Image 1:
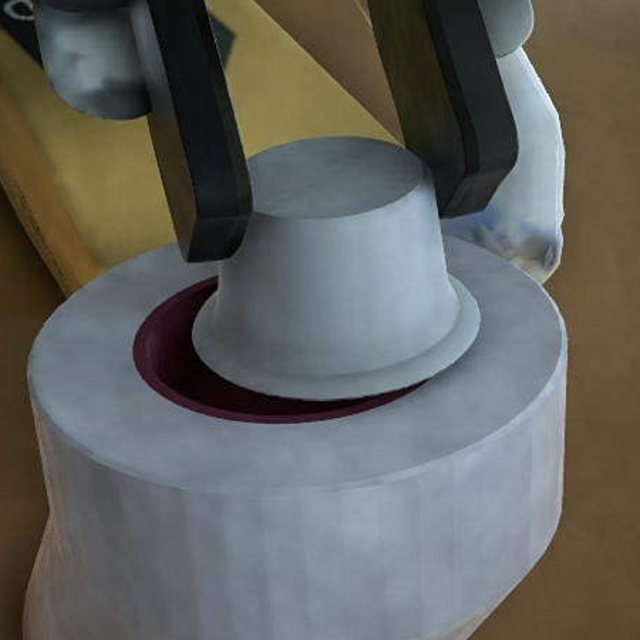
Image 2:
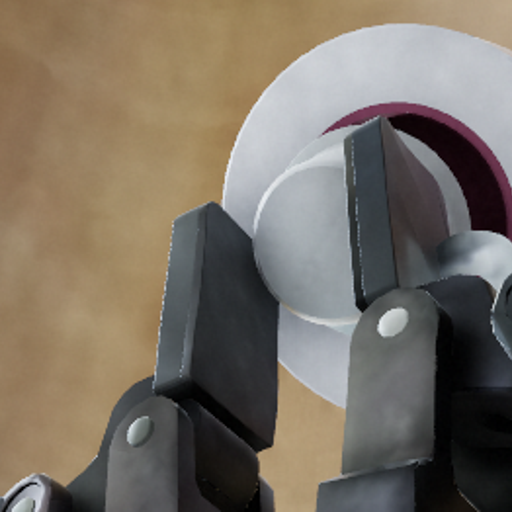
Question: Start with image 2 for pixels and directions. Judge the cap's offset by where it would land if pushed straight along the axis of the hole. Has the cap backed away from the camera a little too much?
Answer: Yes
